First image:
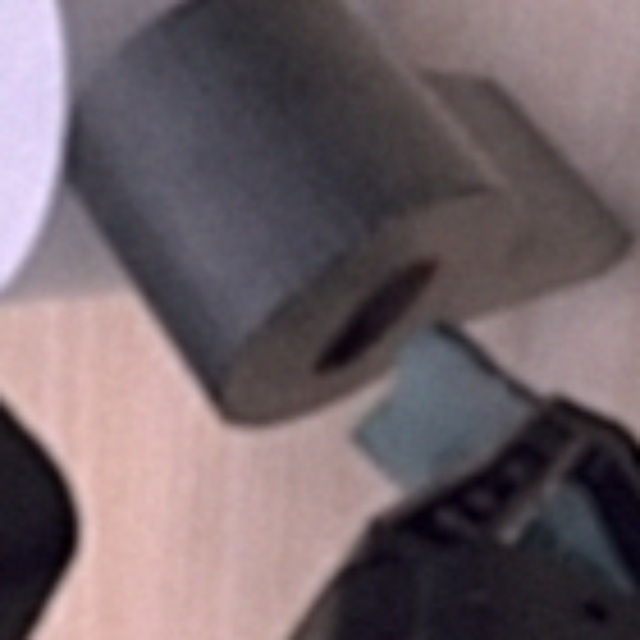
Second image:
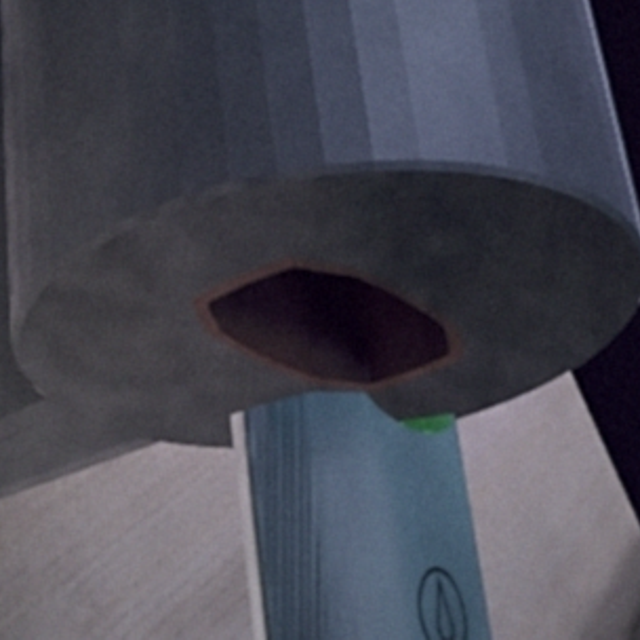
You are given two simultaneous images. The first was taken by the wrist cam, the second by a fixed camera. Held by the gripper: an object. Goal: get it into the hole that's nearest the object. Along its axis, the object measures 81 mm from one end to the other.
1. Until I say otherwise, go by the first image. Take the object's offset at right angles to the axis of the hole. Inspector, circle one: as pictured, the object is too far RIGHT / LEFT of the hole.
Left

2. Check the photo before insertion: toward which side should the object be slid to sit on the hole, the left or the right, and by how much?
The right, 3 mm

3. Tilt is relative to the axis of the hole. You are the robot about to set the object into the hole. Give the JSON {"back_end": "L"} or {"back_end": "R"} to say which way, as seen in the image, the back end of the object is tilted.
{"back_end": "R"}

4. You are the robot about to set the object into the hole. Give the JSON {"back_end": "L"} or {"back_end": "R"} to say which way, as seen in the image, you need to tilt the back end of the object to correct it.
{"back_end": "L"}

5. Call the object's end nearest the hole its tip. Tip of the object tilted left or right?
Left
